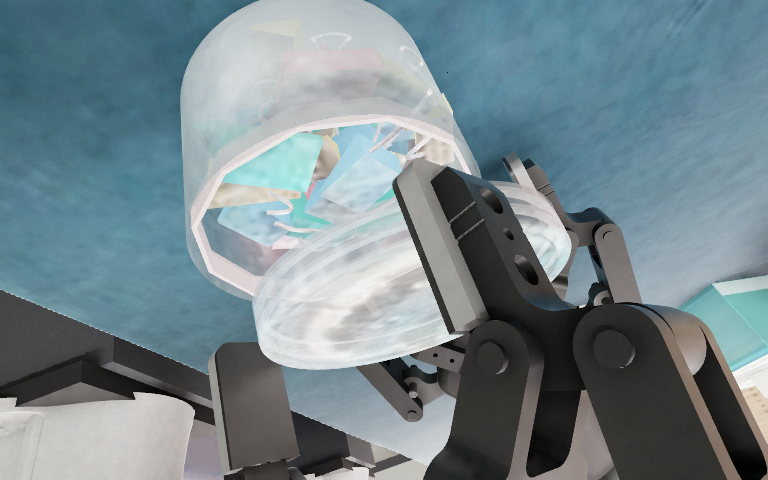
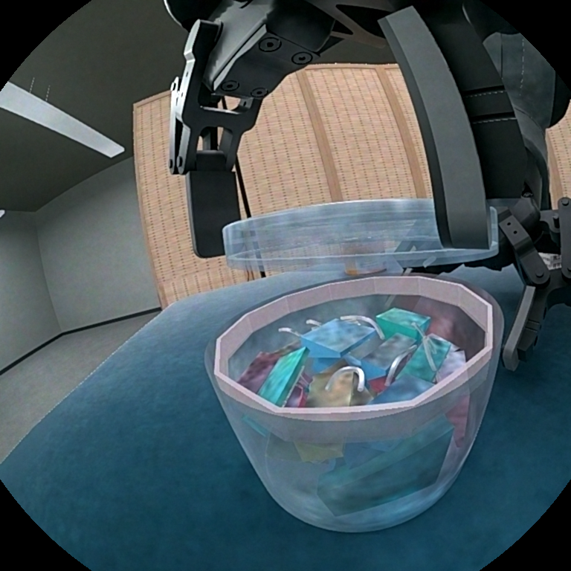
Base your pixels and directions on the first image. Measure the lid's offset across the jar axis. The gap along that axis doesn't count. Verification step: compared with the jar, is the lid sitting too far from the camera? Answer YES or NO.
YES
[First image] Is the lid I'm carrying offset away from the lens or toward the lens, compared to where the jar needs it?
It's offset away from the lens.
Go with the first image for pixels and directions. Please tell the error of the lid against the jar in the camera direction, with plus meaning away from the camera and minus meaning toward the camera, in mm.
+11.4 mm
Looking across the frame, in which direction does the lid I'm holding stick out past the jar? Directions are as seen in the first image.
To the right.
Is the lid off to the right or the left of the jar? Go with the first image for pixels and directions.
It's off to the right.
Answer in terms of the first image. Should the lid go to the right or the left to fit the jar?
It should go to the left.
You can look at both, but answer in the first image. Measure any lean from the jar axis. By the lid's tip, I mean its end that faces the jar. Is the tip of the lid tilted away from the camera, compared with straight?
No
